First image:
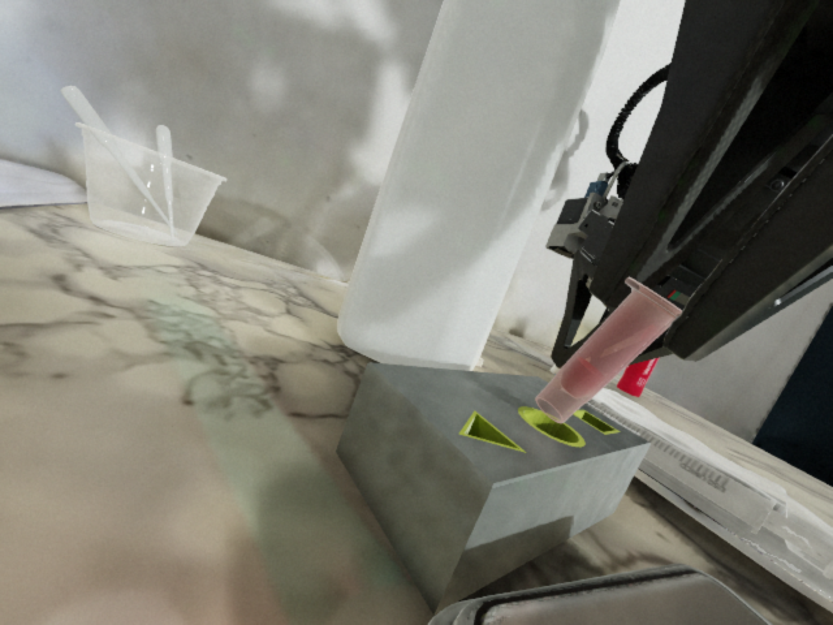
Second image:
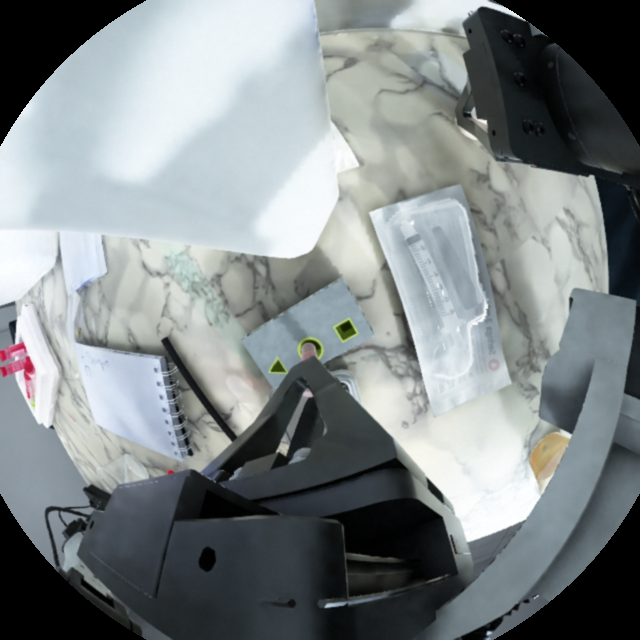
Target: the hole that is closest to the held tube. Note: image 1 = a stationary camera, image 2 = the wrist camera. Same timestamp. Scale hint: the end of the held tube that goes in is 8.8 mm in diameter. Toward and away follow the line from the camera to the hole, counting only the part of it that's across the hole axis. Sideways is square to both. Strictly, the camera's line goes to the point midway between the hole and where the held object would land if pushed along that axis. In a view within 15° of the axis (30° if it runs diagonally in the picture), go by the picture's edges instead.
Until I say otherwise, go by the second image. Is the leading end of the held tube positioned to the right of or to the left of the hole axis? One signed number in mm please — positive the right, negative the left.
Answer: -1.3
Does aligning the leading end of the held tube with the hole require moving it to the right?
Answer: Yes
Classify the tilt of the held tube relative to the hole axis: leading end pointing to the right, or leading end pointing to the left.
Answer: Left
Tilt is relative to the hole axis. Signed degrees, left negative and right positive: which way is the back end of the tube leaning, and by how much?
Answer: +15°
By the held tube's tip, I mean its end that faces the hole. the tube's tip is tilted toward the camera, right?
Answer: yes
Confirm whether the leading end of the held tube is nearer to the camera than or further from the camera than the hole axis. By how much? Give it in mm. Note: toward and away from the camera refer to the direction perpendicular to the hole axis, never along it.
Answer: 1.3 mm nearer
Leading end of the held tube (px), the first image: (549, 409)
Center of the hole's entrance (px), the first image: (550, 425)
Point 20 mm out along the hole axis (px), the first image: (588, 345)
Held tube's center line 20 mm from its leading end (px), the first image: (613, 345)
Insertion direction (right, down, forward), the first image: [-0.35, 0.92, 0.17]
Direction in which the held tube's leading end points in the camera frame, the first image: [-0.53, 0.77, 0.35]
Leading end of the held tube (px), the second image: (308, 348)
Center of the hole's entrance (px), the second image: (310, 349)
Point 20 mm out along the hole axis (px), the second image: (305, 362)
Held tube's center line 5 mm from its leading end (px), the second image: (309, 353)
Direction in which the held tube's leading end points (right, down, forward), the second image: [-0.09, -0.43, 0.90]
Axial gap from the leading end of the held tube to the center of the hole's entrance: 2.8 mm
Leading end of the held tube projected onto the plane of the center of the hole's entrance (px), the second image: (309, 347)
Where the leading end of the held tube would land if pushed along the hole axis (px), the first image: (544, 420)
